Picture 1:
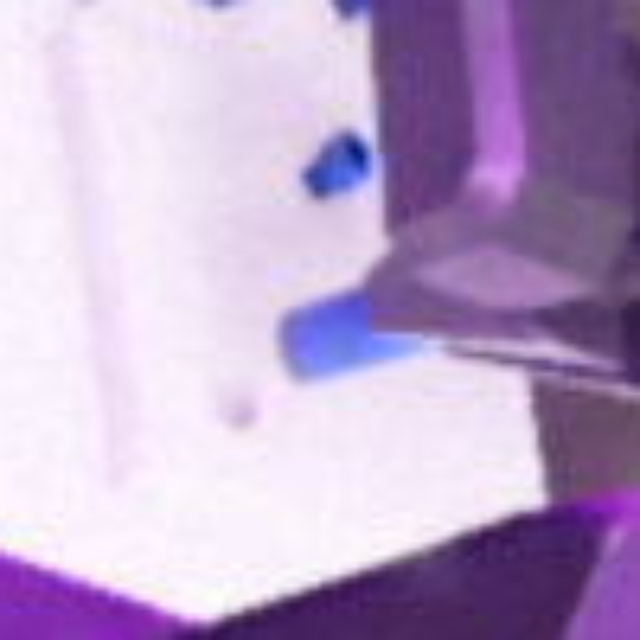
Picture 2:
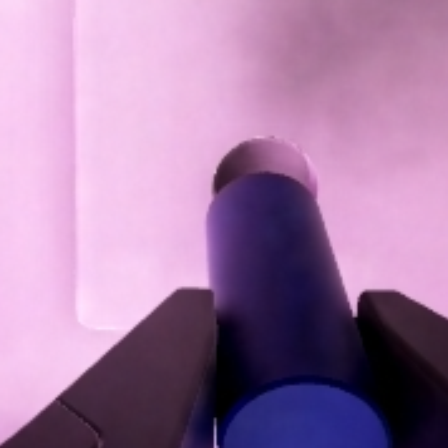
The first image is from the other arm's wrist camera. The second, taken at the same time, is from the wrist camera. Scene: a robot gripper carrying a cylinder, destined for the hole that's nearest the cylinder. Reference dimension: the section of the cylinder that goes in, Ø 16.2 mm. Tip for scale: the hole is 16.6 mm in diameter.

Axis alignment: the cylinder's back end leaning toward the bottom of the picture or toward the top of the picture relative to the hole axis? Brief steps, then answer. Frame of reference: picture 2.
Leading end at (263, 224)
30 mm back along its center line: (281, 341)
If it were straight, that would be at (279, 280)
The difference has a component of 63.4 px toward the bottom of the picture
At about 8.82 px/mm, that's 63.4 / 8.82 = 7.2 mm
Its back end leans asin(7.2 / 30) = 14° that way, so its leading end points toward the top of the picture
So: Down

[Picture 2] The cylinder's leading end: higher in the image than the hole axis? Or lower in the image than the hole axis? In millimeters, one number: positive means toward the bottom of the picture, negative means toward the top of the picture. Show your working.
Leading end at (263, 224), hole at (265, 189)
Gap along the axis ≈ 22.5 mm
Pushed straight in, it lands at (254, 196)
Its miss has a component of 6.9 px toward the bottom of the picture
Scale that way ≈ 6.12 px/mm
Offset = 6.9 / 6.12 = 1.1 mm
So: 1.1

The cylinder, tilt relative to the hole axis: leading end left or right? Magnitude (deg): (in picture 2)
Left, 1 deg
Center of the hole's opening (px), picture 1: (232, 389)
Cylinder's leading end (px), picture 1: (299, 346)
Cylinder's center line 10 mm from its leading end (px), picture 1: (332, 336)
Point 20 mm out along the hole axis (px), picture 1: (295, 348)
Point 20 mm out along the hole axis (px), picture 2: (273, 212)
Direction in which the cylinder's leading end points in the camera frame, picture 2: [0.04, -0.42, 0.91]
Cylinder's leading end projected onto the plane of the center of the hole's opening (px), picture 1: (228, 393)
